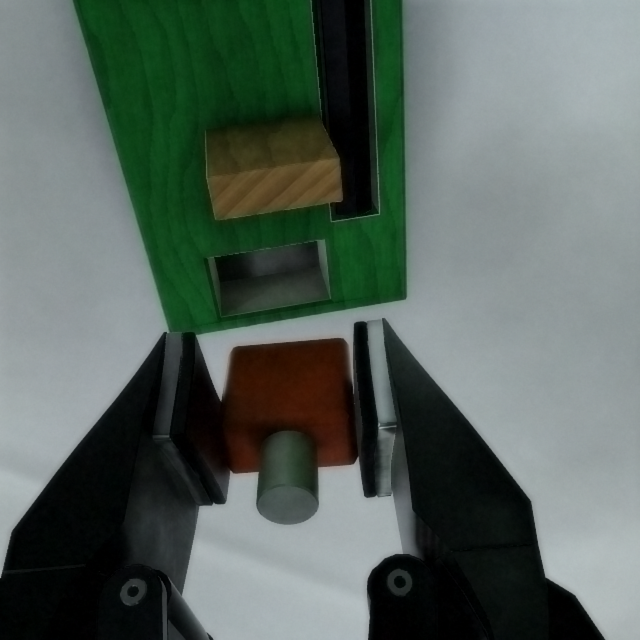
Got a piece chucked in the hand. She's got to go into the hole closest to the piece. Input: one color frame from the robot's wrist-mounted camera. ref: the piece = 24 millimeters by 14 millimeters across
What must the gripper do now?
Tilt the piece's tail end 8° right, pivoting on its leading end. Move the piece 1 mm left and 7 mm towards the camera. Then slide it straight in.
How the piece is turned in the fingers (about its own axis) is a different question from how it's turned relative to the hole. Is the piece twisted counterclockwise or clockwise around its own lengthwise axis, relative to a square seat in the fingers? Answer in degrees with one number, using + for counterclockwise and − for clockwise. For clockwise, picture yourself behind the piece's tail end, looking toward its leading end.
1
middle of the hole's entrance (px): (271, 281)
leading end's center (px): (291, 363)
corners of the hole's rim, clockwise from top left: (205, 258), (326, 239), (332, 301), (220, 320)
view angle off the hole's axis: 32°
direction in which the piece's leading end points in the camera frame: [-0.02, -0.57, 0.82]
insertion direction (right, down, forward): [-0.16, -0.57, 0.81]
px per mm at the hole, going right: 4.4
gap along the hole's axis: 21 mm
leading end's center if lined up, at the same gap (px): (282, 336)
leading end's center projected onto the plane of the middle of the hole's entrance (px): (280, 306)
